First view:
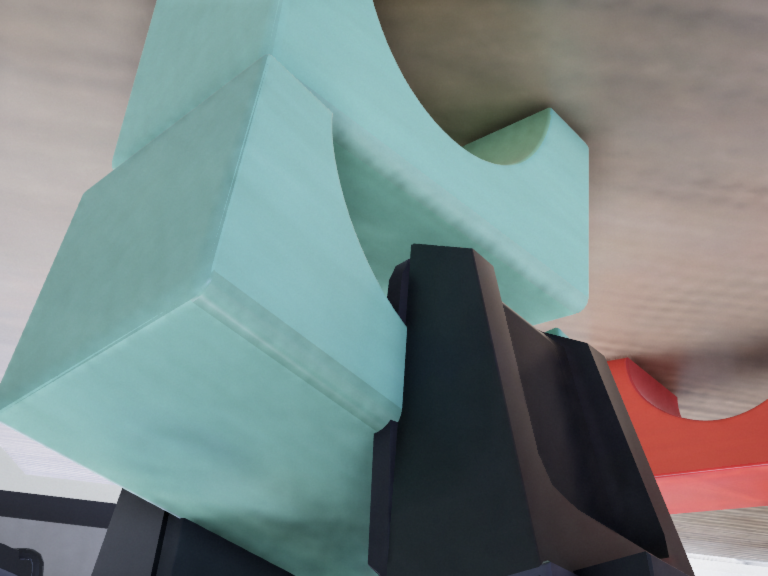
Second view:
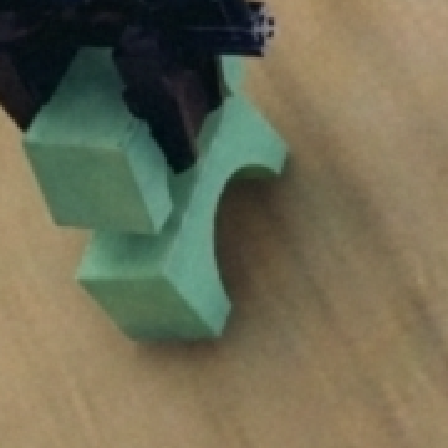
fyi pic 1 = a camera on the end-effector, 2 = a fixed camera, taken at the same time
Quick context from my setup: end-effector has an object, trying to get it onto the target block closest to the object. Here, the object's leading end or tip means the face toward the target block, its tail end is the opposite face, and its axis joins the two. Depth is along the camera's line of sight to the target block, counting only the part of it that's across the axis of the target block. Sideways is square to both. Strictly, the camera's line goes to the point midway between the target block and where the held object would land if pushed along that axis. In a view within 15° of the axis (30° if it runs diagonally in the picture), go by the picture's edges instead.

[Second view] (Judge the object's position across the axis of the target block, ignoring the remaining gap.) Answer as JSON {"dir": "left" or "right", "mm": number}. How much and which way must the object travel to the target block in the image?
{"dir": "left", "mm": 5.0}

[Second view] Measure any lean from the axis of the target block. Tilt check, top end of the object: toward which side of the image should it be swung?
Left
